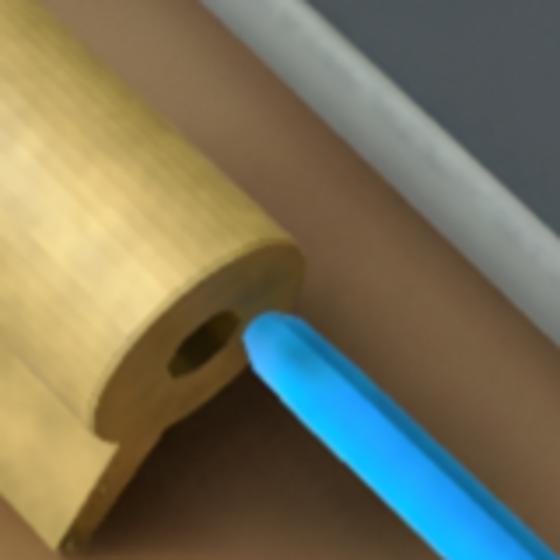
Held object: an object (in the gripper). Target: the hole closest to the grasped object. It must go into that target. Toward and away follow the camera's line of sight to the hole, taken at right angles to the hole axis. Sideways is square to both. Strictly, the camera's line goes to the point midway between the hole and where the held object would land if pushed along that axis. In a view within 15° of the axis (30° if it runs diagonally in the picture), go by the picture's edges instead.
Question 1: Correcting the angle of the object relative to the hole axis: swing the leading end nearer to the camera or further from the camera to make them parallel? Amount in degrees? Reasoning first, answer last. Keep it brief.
Leading end at [257, 324]
20 mm back along its center line: [427, 487]
If it were straight, that would be at [427, 490]
The difference has a component of 2.0 px nearer to the camera
At about 3.02 px/mm, that's 2.0 / 3.02 = 0.7 mm
Its rear end leans asin(0.7 / 20) = 2° that way, so its leading end points further from the camera
Answer: 2 deg nearer
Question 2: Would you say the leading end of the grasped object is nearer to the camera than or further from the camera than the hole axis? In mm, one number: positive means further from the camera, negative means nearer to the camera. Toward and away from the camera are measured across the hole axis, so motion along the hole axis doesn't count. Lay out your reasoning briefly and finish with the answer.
Leading end at [257, 324], hole at [204, 343]
Gap along the axis ≈ 1.4 mm
Pushed straight in, it lands at [245, 314]
Its miss has a component of 7.1 px further from the camera
Scale that way ≈ 4.6 px/mm
Offset = 7.1 / 4.6 = 1.5 mm
Answer: 1.5
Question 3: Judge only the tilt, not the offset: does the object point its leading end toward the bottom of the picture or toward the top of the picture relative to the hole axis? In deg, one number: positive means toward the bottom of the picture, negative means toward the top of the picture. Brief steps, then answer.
Leading end at [257, 324]
20 mm back along its center line: [427, 487]
If it were straight, that would be at [427, 490]
The difference has a component of 1.9 px toward the top of the picture
At about 13.58 px/mm, that's 1.9 / 13.58 = 0.1 mm
Its rear end leans asin(0.1 / 20) = 0° that way
Answer: 0
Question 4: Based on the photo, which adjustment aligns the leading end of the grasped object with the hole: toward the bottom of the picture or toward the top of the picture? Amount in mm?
3.7 mm down
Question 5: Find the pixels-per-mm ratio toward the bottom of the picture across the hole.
13.4
